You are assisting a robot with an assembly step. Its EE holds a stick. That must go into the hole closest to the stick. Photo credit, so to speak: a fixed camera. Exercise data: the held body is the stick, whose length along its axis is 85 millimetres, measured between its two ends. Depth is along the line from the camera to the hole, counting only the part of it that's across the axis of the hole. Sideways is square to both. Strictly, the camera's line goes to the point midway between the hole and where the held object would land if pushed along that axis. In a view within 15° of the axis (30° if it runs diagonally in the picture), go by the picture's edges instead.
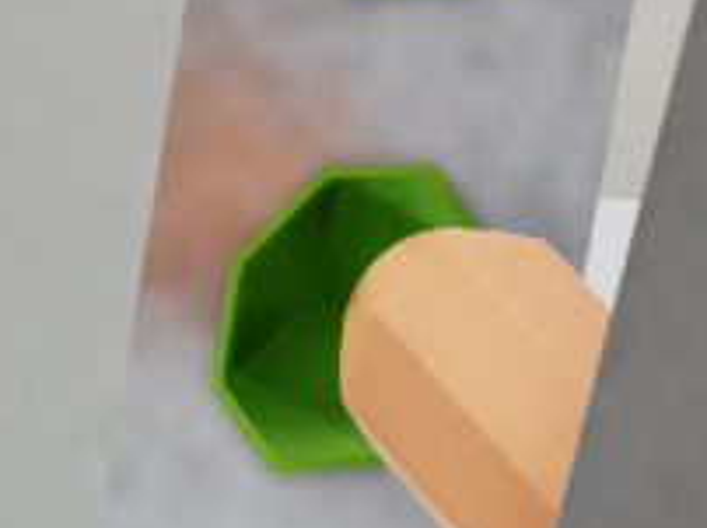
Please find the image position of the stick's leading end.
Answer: (415, 296)

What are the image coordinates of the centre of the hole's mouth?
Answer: (354, 317)

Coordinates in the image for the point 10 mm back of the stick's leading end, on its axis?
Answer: (491, 380)

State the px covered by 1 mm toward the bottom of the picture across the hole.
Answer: 14.8

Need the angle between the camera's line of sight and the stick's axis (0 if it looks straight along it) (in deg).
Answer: 48

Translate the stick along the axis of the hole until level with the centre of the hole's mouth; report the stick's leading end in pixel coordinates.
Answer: (363, 267)

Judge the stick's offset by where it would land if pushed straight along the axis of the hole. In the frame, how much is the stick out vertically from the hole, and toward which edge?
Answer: 3.3 mm, toward the top edge

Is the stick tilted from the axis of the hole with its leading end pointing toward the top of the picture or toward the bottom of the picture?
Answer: Up
